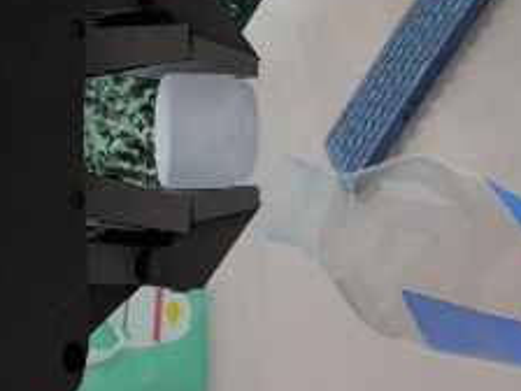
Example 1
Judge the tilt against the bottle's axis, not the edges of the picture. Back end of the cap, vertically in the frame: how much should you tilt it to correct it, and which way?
22°, up
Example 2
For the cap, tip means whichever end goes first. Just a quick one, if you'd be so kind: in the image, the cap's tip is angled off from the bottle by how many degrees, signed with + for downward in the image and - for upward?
-22°
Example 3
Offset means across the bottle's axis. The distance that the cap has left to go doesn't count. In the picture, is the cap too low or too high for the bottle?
It's too high in the picture.
